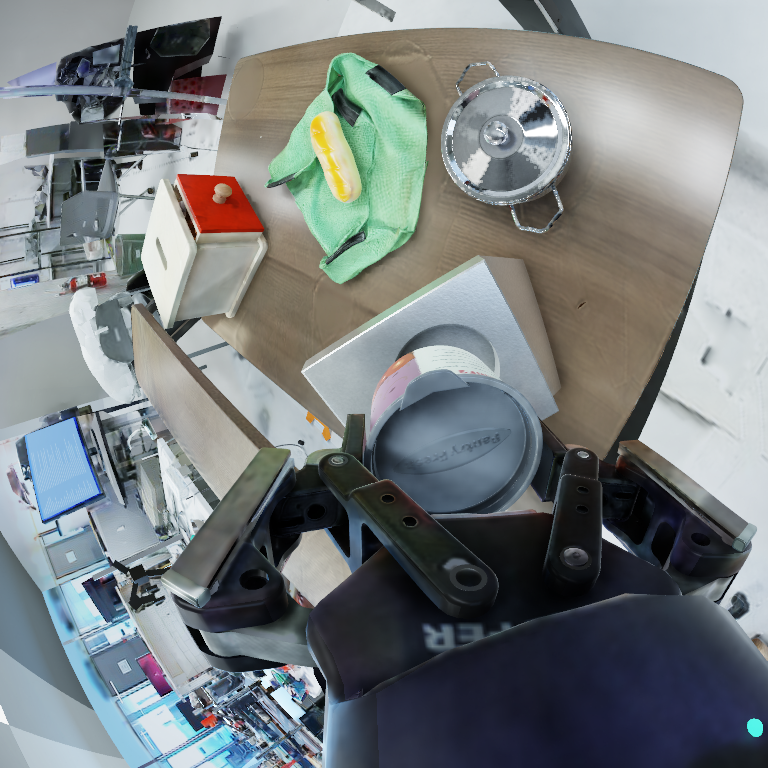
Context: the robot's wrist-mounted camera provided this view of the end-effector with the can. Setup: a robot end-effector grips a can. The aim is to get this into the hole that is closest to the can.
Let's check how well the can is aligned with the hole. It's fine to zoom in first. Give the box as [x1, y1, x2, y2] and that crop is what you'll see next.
[250, 250, 560, 560]
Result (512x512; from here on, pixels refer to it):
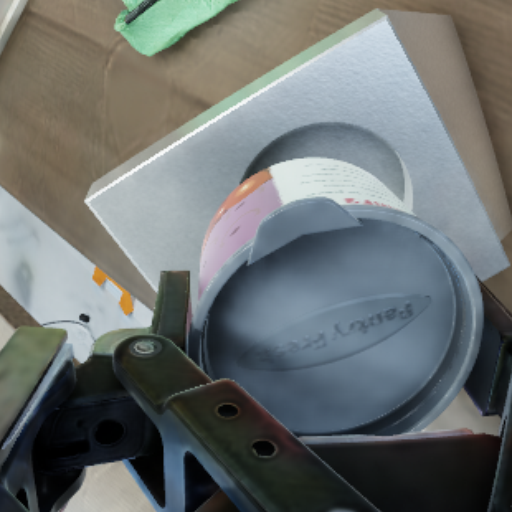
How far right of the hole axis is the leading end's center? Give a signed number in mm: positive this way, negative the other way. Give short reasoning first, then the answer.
Leading end at [306, 259], hole at [325, 209]
Gap along the axis ≈ 46.5 mm
Pushed straight in, it lands at [291, 196]
Its miss has a component of 28.5 px left
Scale that way ≈ 2.81 px/mm
Offset = 28.5 / 2.81 = 10.1 mm
Final answer: -10.1
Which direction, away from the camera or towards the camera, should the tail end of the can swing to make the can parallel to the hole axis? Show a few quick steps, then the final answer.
Leading end at [306, 259]
50 mm back along its center line: [340, 349]
If it were straight, that would be at [331, 365]
The difference has a component of 12.2 px towards the camera
At about 3.5 px/mm, that's 12.2 / 3.5 = 3.5 mm
Its tail end leans asin(3.5 / 50) = 4° that way, so its leading end points away from the camera
Final answer: away
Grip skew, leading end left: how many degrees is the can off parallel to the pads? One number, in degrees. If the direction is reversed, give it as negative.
0
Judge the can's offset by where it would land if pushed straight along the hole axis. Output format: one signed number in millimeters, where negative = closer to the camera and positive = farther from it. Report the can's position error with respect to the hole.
-8.7
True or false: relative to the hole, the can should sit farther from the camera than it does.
True
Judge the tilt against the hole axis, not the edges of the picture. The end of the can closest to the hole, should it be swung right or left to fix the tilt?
It should be swung right.
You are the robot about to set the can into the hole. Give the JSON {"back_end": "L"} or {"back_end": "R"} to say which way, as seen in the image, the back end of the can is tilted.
{"back_end": "R"}
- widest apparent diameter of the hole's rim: 181 px
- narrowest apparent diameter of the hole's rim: 162 px
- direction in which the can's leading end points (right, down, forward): [-0.03, -0.35, 0.94]
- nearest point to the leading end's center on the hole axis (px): [347, 274]
